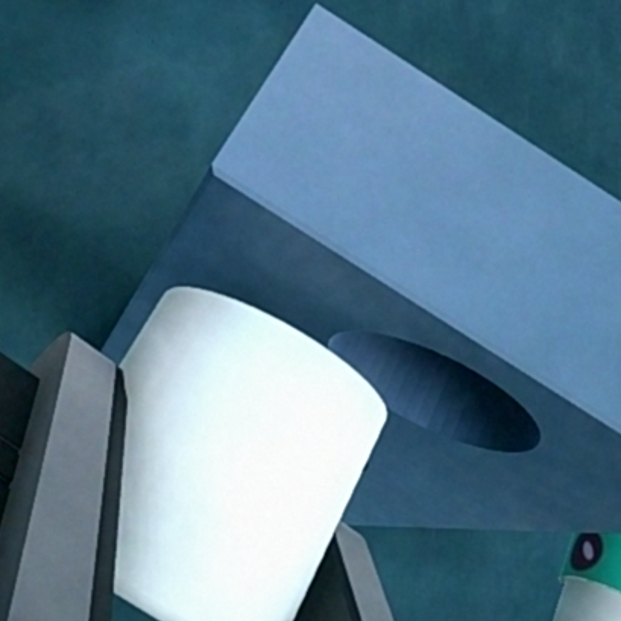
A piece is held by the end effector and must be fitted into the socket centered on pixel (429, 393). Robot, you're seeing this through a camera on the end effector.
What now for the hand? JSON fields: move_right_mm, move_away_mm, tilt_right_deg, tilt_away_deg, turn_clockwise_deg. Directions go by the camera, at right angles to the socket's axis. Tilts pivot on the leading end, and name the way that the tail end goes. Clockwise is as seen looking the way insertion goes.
{"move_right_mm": 16.6, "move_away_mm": 14.6, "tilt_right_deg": 0, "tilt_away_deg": -2, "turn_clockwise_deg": 0}
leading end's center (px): (272, 357)
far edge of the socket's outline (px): (408, 419)
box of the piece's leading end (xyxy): [164, 286, 386, 423]
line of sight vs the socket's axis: 71°
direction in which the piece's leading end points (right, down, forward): [0.47, -0.78, 0.41]
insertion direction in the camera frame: [0.47, -0.77, 0.44]
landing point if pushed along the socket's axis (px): (312, 282)
